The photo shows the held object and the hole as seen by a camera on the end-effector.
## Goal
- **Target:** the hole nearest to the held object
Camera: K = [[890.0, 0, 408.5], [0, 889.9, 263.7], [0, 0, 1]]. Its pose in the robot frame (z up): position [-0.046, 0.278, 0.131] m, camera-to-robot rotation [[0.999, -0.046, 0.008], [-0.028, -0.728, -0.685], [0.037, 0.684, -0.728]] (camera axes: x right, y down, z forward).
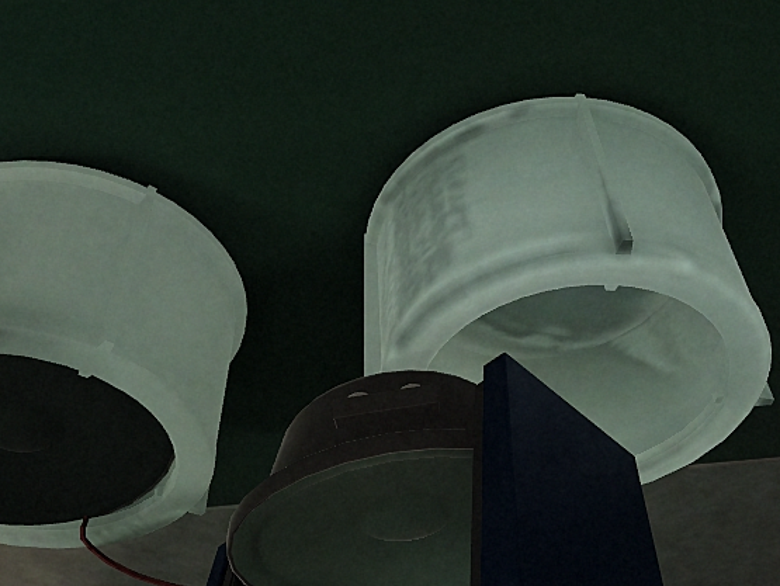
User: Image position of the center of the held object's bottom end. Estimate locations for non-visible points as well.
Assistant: x=394, y=425
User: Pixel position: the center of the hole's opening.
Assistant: x=573, y=397
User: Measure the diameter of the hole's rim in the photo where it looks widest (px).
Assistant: 316 px
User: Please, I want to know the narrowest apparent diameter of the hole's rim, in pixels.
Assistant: 191 px
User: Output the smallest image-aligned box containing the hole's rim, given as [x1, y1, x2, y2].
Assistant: [419, 288, 730, 482]
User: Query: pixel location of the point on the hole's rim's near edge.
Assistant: x=572, y=288
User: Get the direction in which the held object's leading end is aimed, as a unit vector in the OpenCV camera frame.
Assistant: [-0.12, -0.73, 0.67]
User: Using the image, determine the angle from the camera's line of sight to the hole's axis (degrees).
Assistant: 53°
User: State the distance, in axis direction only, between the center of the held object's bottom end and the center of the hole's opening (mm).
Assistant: 4.1 mm
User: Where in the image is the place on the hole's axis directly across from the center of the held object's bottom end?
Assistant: x=577, y=417
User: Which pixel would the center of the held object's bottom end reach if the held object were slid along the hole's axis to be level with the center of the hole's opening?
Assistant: x=394, y=405
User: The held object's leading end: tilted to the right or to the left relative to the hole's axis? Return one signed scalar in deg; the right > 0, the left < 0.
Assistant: -4
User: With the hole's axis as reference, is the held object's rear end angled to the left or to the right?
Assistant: right
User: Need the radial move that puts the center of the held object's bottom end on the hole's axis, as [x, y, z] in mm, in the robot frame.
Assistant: [28.9, -0.2, 0.0]
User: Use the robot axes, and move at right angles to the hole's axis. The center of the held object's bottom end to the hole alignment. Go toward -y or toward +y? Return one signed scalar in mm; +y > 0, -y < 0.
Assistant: -0.2
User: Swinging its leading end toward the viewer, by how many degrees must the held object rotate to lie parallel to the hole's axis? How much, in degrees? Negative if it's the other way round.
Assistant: -5
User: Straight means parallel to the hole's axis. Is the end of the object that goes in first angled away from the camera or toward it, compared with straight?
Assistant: toward
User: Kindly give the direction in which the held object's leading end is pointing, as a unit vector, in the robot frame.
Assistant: [-0.08, 0.08, -0.99]
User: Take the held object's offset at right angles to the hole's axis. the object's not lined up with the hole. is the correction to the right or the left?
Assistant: to the right
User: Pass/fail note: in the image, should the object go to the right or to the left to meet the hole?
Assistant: To the right
